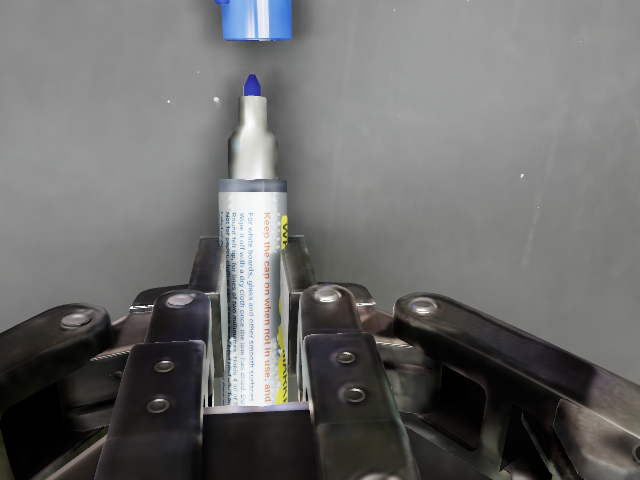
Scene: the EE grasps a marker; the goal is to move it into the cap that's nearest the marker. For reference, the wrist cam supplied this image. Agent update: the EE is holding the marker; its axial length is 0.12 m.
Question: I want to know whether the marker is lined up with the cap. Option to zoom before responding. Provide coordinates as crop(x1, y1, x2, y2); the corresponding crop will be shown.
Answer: crop(160, 10, 320, 170)
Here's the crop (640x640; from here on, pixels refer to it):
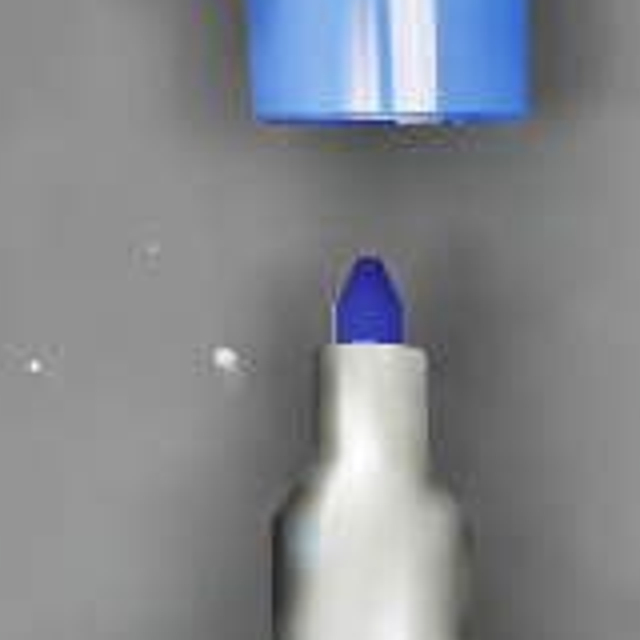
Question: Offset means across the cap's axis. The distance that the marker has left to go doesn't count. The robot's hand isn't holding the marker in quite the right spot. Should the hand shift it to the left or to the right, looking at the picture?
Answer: It should shift it to the right.
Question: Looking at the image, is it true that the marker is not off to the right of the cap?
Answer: Yes
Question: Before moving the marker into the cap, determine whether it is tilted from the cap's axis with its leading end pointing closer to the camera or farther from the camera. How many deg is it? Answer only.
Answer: 14 deg farther
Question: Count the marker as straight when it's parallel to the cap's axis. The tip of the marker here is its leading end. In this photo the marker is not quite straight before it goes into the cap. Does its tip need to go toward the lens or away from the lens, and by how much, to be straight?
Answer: Toward the lens, 14°
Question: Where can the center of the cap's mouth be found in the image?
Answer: (391, 120)
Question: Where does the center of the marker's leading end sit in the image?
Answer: (369, 254)
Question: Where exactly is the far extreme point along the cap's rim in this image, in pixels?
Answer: (390, 122)
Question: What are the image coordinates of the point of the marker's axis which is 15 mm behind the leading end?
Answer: (370, 488)
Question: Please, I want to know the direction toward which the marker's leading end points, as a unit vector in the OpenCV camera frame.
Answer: [0.00, -1.00, -0.07]
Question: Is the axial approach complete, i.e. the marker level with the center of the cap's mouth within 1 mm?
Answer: No
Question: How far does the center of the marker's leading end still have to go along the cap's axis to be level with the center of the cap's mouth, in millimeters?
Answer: 8.2 mm
